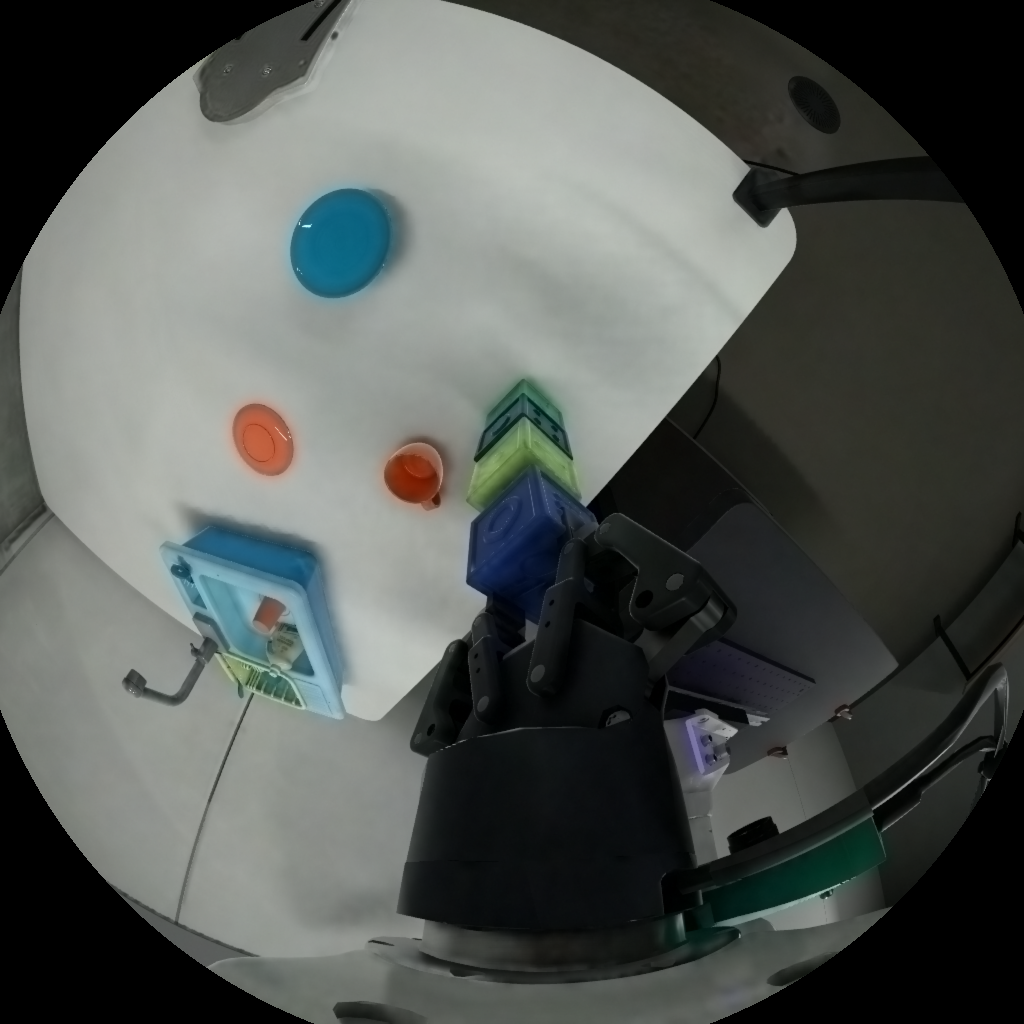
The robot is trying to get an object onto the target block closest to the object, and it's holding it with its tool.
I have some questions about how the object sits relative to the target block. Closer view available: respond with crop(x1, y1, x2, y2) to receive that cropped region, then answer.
crop(400, 380, 660, 640)
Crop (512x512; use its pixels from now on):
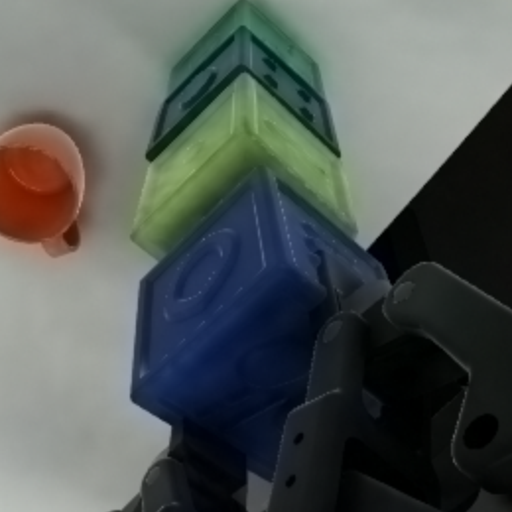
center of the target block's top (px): (244, 238)
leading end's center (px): (262, 272)
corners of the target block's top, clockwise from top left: (127, 240), (243, 130), (362, 237), (245, 330)
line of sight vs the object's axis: 34°
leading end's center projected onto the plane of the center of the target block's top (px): (261, 242)
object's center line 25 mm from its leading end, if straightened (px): (263, 325)

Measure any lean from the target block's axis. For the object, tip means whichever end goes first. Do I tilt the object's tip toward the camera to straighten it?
Yes.

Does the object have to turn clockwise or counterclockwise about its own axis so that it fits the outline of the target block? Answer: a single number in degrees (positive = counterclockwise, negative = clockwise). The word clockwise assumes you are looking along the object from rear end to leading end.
0

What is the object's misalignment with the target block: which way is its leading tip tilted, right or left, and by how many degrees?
Left, 5 degrees

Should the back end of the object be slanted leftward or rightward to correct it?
It should be slanted leftward.
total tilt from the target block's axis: 5°
